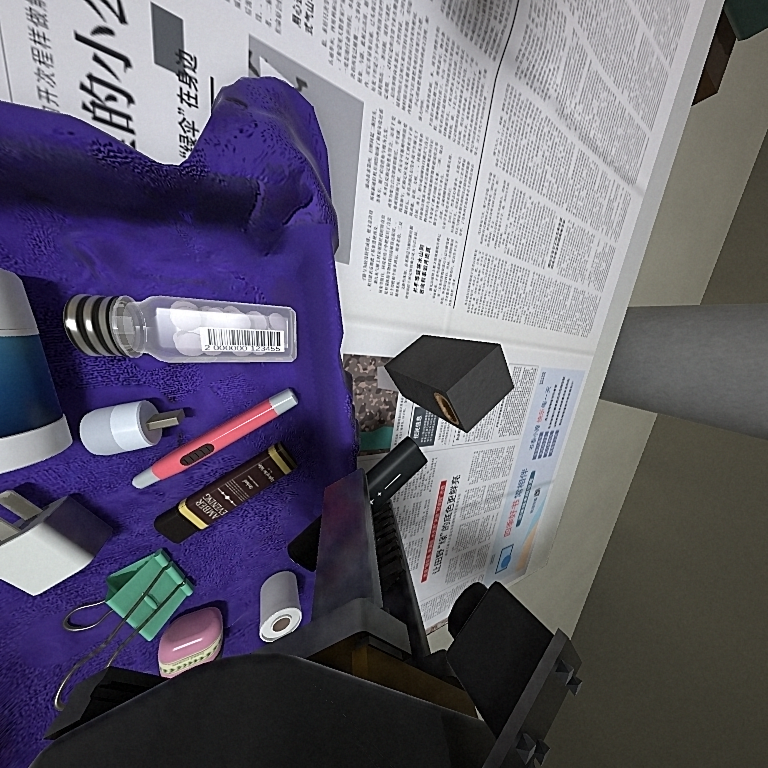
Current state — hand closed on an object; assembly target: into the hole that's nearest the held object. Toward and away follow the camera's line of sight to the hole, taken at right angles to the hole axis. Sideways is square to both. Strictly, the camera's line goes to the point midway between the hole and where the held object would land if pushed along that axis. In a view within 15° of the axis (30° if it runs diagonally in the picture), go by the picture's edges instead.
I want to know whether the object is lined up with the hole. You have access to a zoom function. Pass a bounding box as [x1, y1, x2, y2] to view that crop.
[330, 350, 510, 530]
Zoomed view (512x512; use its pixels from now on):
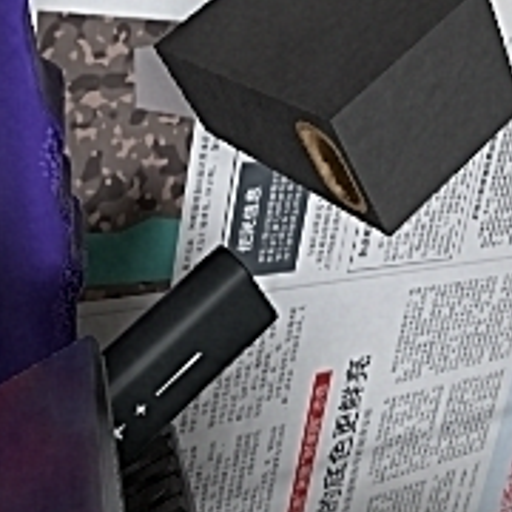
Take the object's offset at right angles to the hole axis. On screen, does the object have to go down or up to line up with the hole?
Up
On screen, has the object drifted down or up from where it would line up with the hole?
Down
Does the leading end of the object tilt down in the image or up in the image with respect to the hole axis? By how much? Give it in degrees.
Up, 0.2°
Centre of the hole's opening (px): (331, 167)
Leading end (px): (250, 280)
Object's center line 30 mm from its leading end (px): (137, 385)
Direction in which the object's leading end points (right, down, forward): [0.75, -0.62, 0.20]
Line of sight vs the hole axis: 70.9°
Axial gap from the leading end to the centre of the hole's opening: 30.1 mm
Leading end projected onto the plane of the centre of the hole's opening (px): (353, 184)
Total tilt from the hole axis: 0.4°
